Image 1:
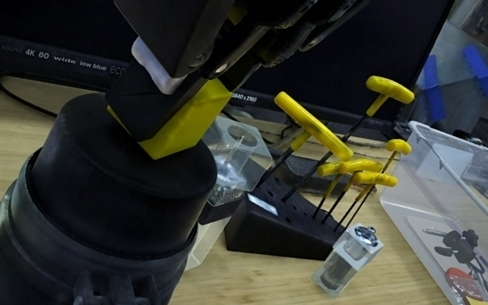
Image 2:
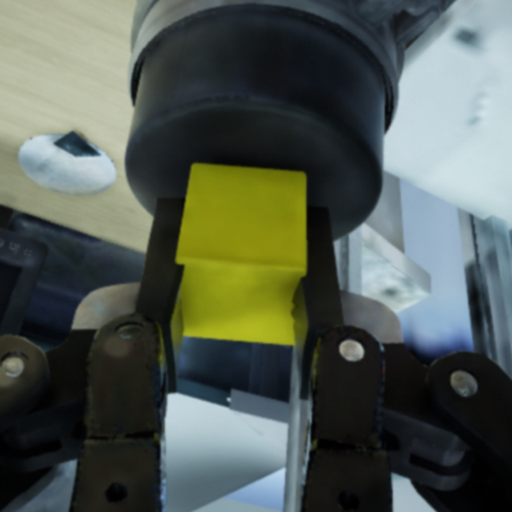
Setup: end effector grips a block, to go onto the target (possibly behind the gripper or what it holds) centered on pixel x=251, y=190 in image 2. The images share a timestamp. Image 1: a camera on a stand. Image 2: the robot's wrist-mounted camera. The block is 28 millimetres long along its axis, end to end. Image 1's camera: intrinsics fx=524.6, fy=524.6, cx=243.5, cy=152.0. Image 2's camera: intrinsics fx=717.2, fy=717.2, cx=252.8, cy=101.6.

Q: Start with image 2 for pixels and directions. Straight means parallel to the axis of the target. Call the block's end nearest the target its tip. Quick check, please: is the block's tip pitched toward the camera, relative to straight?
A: No
